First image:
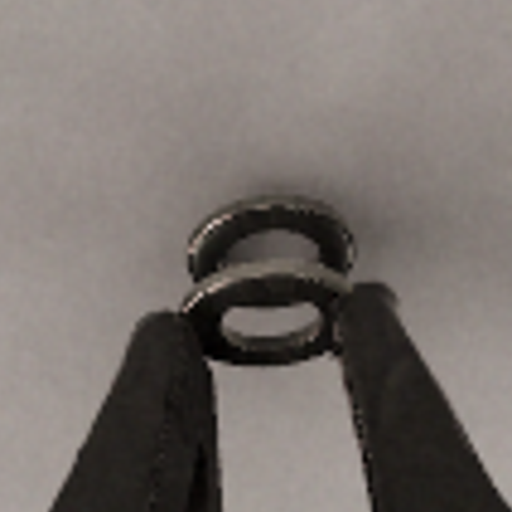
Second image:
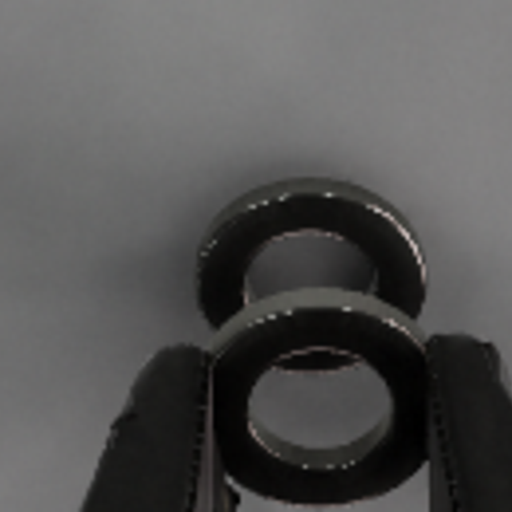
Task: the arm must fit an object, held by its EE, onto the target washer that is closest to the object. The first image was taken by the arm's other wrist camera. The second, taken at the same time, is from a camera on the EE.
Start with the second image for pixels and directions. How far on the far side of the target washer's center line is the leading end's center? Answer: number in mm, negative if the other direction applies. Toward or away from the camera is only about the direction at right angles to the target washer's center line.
2.0
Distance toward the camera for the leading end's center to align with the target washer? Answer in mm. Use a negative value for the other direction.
2.0
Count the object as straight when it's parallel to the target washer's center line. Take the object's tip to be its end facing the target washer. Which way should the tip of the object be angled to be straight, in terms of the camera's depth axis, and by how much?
Toward the camera, 3°
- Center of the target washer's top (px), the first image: [272, 262]
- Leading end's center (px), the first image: [269, 310]
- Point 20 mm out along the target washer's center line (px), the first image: [288, 418]
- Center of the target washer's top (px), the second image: [310, 289]
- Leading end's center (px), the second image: [319, 390]
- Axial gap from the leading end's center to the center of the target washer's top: 7.8 mm
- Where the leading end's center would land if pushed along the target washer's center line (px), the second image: [318, 308]
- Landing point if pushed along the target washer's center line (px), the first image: [264, 253]
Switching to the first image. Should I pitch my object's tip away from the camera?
Yes.
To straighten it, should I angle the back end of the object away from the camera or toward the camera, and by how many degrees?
Toward the camera, 3 degrees
